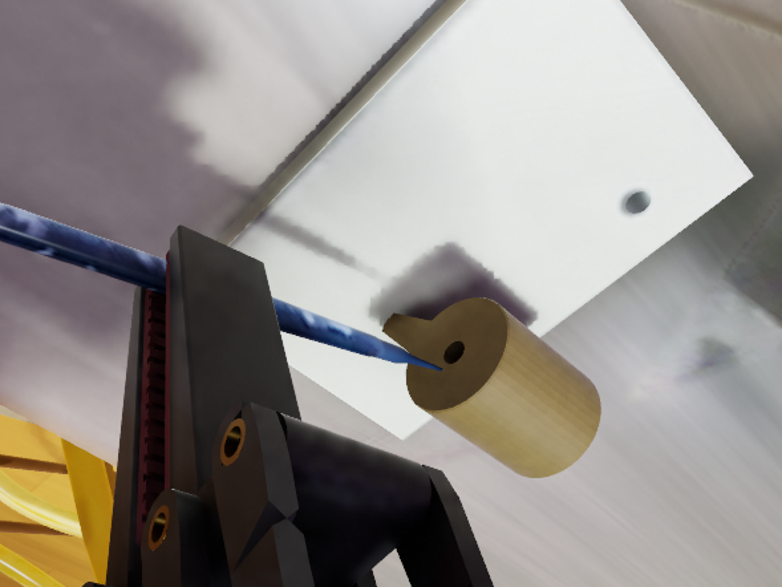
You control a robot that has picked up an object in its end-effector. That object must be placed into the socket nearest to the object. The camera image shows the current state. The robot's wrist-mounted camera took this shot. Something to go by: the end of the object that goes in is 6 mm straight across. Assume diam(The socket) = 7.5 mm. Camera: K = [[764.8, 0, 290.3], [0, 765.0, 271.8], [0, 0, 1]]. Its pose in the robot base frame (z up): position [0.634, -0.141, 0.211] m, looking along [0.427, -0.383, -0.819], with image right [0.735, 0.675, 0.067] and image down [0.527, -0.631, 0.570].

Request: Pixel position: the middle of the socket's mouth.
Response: (454,352)

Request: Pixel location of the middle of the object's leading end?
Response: (441,369)

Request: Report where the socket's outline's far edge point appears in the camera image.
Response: (447,347)

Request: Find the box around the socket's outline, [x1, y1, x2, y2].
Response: [443, 340, 464, 364]

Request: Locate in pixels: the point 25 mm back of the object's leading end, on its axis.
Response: (376,347)

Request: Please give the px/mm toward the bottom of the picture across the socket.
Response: 3.5

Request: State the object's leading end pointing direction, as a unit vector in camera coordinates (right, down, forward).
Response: [0.80, 0.30, 0.52]

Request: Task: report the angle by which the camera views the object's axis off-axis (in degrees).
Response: 46

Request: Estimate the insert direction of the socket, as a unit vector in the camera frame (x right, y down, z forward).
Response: [0.73, 0.53, 0.43]

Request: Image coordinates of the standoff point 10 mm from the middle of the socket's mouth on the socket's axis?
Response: (431,335)

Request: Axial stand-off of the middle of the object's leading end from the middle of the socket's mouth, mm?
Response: 2 mm

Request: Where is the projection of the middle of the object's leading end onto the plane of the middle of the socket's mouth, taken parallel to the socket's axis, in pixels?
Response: (446,373)

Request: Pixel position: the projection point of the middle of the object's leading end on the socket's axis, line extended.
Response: (449,348)

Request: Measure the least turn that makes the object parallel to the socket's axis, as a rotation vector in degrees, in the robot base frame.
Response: [0, -11, -9]

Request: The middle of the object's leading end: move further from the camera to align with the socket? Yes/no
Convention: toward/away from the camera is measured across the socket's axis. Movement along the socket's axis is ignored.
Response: Yes

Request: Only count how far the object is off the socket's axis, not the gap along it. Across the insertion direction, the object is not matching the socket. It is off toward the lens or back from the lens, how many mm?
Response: Toward the lens, 3 mm.

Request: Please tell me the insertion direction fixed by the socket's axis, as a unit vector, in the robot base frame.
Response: [1.00, 0.00, 0.00]

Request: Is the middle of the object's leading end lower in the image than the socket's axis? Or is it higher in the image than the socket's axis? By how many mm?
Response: 6 mm lower

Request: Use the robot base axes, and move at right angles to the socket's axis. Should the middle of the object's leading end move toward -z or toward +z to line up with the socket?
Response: -z

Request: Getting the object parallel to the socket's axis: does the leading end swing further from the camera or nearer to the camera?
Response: Nearer

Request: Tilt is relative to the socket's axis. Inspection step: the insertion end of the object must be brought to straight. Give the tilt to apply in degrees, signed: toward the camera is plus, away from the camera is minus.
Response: 7°

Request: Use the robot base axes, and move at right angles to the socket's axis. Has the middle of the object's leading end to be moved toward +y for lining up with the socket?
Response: Yes

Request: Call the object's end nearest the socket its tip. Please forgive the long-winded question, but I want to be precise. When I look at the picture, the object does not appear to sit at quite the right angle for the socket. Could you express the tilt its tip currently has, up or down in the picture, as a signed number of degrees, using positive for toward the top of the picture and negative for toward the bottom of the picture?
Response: +13°

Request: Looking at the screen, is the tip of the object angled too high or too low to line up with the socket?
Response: Too high
